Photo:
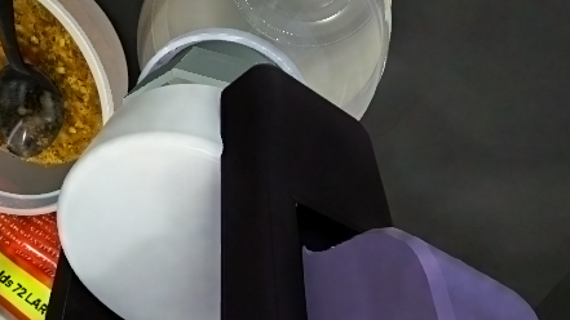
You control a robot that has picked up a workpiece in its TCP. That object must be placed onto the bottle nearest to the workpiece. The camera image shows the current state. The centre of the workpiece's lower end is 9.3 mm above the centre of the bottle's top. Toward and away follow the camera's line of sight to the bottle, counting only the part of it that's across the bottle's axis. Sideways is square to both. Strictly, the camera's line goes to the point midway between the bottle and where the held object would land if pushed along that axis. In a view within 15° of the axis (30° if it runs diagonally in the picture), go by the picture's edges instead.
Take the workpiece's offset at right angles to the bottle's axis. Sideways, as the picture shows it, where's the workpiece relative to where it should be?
Too far right
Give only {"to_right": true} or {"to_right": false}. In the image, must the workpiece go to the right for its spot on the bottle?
{"to_right": false}
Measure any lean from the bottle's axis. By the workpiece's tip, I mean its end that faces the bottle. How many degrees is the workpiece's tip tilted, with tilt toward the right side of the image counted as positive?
-3°
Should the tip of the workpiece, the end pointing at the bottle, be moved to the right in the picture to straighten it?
Yes
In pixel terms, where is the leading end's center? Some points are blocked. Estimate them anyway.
(203, 186)
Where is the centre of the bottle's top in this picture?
(194, 150)
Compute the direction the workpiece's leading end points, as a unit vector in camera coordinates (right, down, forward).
[0.23, -0.41, 0.88]
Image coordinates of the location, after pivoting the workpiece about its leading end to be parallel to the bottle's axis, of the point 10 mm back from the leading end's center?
(181, 229)
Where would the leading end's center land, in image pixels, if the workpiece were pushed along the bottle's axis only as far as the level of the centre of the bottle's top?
(221, 154)
